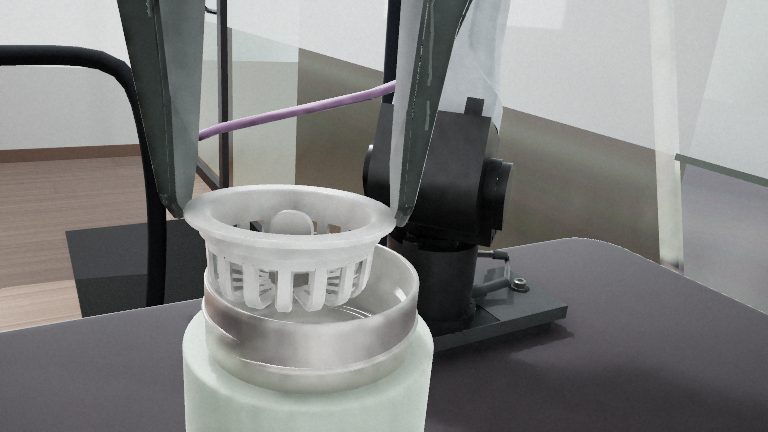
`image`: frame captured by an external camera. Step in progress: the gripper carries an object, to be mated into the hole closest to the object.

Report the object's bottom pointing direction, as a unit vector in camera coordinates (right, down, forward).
[-0.08, 0.96, 0.27]

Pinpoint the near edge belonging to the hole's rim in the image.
(314, 322)

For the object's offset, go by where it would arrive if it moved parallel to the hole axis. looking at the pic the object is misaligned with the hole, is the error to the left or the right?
to the left

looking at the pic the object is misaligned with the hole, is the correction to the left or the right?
to the right

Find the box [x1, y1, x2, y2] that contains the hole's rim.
[209, 233, 414, 321]

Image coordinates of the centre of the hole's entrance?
(314, 271)

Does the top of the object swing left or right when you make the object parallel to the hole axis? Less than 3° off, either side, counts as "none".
none

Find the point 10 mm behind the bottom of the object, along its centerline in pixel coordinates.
(291, 241)

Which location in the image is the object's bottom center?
(289, 286)

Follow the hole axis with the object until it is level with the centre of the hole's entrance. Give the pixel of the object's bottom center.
(289, 301)

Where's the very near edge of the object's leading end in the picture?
(286, 318)

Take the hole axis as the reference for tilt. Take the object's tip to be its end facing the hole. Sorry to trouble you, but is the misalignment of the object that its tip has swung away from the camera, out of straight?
No

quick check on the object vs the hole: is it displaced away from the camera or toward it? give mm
toward the camera, 15 mm

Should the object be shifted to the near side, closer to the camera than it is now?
No

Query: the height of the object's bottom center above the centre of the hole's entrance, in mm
3
